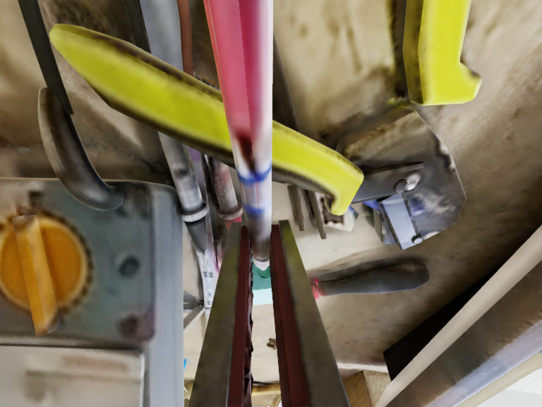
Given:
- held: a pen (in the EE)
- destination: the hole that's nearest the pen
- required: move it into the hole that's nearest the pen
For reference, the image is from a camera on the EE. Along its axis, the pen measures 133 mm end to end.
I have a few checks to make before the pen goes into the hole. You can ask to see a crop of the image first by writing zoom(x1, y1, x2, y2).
zoom(220, 220, 320, 320)
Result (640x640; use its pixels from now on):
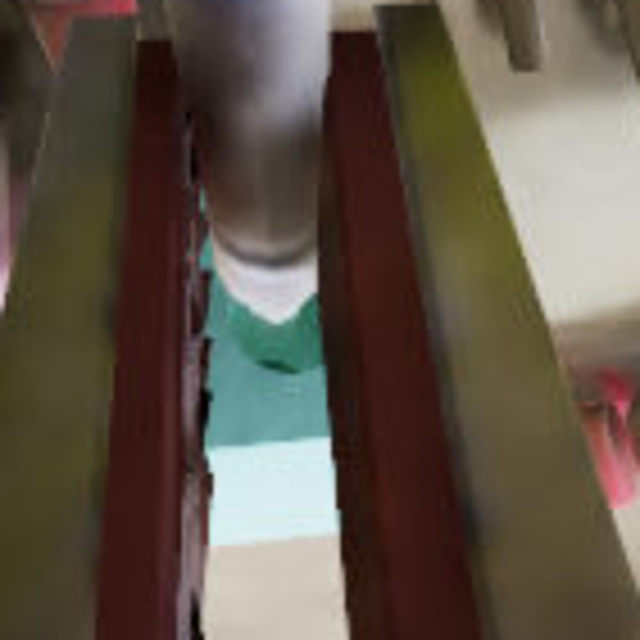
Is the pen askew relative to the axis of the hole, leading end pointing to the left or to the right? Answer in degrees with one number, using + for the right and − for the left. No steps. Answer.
6
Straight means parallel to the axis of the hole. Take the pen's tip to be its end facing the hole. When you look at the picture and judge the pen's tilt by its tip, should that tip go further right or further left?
The tip should go further left.
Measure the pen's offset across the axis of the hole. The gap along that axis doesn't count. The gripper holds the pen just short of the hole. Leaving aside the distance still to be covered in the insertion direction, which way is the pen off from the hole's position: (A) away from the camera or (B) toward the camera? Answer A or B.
B
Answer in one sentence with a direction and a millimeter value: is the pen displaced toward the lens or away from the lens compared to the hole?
It is displaced 2 mm toward the lens.
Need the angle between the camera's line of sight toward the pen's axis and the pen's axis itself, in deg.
18
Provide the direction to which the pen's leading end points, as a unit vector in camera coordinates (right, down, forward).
[0.00, 0.60, 0.80]
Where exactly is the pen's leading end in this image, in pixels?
(276, 311)
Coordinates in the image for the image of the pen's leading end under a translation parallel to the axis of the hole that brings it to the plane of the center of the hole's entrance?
(271, 333)
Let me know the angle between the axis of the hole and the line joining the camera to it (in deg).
17
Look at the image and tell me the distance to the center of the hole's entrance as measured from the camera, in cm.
10.2 cm
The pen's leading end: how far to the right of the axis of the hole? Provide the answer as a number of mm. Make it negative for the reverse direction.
-1
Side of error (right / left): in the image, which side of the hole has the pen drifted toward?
Left
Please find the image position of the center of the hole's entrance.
(290, 312)
